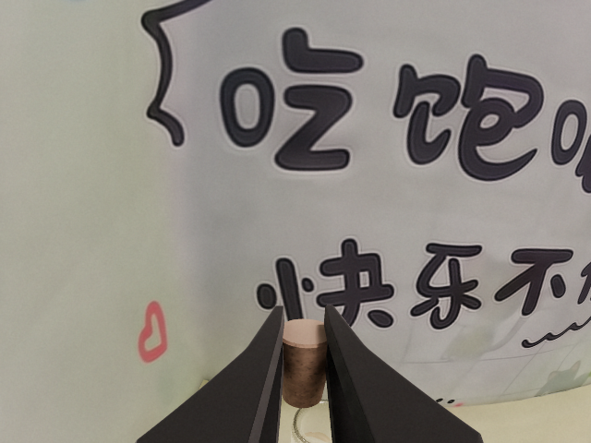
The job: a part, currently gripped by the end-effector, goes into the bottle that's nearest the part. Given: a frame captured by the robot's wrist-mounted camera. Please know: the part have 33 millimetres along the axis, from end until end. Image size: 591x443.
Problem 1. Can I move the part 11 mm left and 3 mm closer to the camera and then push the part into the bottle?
No. That move goes the wrong way. Tilt the part's top 4° right and 22° closer to the camera, pivoting on its lower end. Shift the part 11 mm right and 3 mm closer to the camera. Then guide it straight in.
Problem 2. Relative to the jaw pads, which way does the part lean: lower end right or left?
Left
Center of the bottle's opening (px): (322, 422)
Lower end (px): (302, 396)
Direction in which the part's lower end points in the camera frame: [-0.03, 0.99, 0.11]
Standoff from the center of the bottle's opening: 19 mm
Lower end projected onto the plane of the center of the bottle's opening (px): (300, 413)
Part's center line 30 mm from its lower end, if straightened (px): (306, 359)
